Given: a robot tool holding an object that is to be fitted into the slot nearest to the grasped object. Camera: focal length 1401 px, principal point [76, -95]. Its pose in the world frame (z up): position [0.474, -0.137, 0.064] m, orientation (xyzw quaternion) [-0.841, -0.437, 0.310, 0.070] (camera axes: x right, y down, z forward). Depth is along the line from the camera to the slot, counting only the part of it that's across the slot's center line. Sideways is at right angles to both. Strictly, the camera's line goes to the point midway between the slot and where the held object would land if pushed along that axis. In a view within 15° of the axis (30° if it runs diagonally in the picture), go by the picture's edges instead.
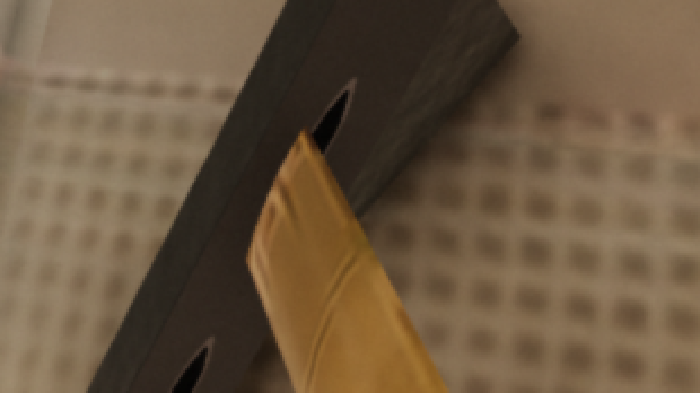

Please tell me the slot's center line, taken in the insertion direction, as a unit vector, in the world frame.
[-0.92, 0.00, -0.39]
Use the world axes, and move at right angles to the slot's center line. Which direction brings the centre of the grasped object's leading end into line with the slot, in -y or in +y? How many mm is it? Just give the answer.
+y, 8.5 mm
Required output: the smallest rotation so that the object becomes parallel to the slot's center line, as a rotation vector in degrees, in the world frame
[1, 13, -1]
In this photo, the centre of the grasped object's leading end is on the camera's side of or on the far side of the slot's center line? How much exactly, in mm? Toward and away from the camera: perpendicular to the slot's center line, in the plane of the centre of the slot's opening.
camera's side, 15.3 mm
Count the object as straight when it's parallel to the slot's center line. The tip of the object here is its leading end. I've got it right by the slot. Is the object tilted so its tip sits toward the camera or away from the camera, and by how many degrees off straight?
Tip away from the camera, 13°
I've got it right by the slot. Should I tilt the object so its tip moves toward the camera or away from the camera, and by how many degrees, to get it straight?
Tip toward the camera, 13°
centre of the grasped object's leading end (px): [275, 194]
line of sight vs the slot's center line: 45 degrees
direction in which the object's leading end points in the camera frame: [-0.09, -0.31, 0.95]
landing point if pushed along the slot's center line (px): [243, 129]
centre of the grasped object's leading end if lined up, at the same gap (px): [350, 214]
